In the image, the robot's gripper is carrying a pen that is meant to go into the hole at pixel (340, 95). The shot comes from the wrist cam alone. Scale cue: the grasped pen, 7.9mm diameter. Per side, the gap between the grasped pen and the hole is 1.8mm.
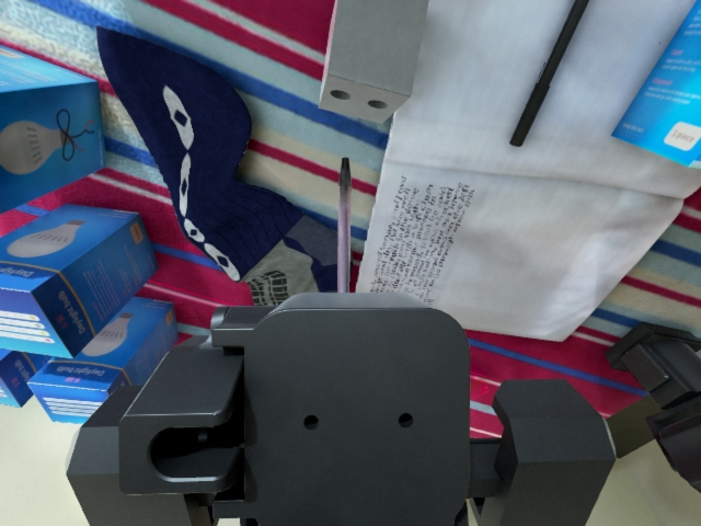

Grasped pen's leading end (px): (345, 156)
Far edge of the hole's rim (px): (340, 99)
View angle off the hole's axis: 70°
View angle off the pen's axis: 82°
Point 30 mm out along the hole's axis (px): (331, 152)
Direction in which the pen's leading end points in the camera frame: [0.02, -0.98, -0.20]
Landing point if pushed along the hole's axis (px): (354, 102)
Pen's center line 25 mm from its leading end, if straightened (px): (338, 199)

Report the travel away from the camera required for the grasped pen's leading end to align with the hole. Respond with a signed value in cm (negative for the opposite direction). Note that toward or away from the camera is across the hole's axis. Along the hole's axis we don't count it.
-0.6

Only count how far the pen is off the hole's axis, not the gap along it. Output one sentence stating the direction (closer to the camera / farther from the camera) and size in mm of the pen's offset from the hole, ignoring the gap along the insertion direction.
The pen is 6 mm farther from the camera.

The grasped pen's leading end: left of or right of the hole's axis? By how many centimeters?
0.8 cm right

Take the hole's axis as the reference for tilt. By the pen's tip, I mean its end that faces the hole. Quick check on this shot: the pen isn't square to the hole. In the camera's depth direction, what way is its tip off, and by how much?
Toward the camera, 2°

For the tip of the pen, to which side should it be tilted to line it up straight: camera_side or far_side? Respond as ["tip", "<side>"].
["tip", "far_side"]

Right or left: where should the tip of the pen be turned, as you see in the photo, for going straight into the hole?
right
